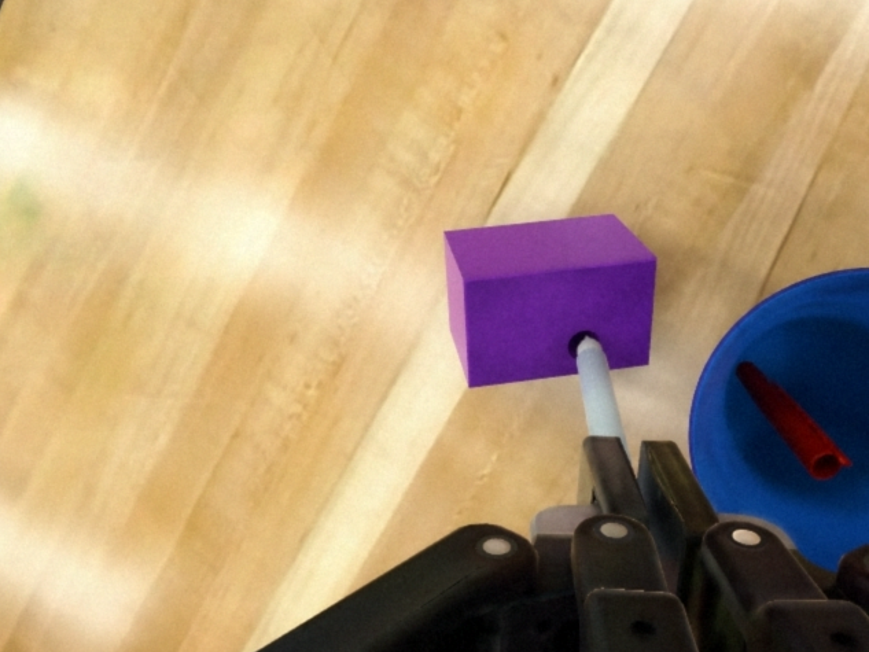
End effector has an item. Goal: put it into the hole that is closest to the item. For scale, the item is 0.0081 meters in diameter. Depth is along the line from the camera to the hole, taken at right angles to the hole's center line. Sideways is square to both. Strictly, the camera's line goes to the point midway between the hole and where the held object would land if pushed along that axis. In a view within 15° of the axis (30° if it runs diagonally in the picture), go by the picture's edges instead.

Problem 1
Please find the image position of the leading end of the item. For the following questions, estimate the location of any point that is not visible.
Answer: (586, 336)
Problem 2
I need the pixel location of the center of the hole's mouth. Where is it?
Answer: (584, 345)
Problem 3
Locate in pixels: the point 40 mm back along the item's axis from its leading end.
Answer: (602, 413)
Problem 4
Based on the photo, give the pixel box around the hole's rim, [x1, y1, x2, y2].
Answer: [567, 330, 600, 360]
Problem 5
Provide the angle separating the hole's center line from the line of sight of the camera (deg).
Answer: 34°
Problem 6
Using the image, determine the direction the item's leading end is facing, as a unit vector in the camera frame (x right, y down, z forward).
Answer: [0.03, -0.48, 0.88]
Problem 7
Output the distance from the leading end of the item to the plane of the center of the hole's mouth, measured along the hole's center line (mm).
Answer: 6.9 mm
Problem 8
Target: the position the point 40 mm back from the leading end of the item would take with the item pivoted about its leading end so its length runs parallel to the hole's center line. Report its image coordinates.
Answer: (635, 412)
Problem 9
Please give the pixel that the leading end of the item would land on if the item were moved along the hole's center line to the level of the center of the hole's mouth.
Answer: (579, 325)
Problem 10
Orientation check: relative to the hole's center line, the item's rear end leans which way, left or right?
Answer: left
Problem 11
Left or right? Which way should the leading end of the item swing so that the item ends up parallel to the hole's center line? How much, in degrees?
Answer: left, 10°
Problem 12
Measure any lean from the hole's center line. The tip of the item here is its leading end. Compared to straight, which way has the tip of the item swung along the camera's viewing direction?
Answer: Away from the camera
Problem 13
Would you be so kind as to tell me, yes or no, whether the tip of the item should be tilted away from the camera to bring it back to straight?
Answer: No
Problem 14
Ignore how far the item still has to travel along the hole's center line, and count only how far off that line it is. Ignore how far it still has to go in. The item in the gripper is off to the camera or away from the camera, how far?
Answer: To the camera, 6.7 mm.
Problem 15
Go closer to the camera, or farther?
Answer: Farther.
